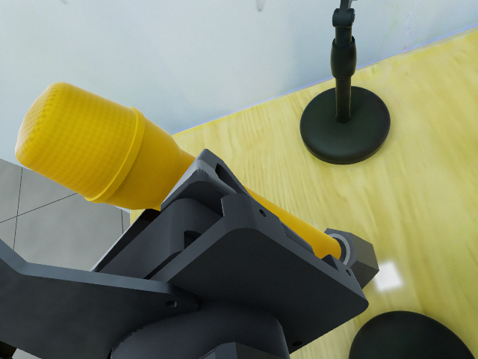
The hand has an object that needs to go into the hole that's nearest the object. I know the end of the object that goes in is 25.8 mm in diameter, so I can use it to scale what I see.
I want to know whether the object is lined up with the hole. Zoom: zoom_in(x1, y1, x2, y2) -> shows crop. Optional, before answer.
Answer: zoom_in(280, 200, 380, 300)
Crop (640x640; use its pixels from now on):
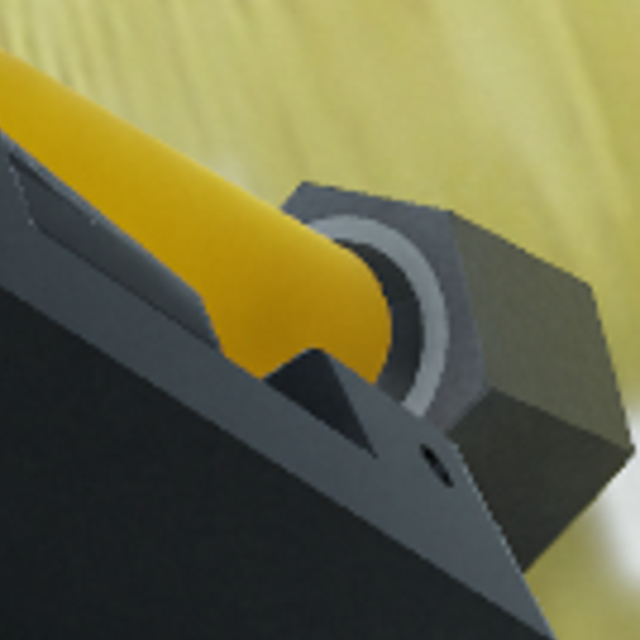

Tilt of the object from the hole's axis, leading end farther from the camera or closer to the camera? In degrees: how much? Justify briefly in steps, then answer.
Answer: If it were straight, the object would be seen about 37° from end-on
It's seen about 30° from end-on
Its tail end leans 37 - 30 = 7° closer to the camera, so its leading end points farther from the camera
Final answer: farther, 7°

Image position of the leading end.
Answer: [314, 333]

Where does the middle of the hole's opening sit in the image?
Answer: [330, 341]

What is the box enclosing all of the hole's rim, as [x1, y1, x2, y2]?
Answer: [243, 240, 423, 447]

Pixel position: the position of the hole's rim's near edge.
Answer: [415, 379]

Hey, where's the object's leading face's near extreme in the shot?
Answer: [388, 367]

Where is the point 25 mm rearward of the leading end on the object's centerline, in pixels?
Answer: [218, 291]

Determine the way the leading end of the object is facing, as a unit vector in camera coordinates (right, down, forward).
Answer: [0.68, 0.37, 0.64]

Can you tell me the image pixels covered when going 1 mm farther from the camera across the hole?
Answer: 6.2

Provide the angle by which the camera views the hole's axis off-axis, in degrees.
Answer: 37°

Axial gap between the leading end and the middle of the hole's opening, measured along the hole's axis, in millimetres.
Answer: 3.5 mm

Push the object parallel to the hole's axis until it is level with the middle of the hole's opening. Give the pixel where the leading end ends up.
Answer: [329, 340]
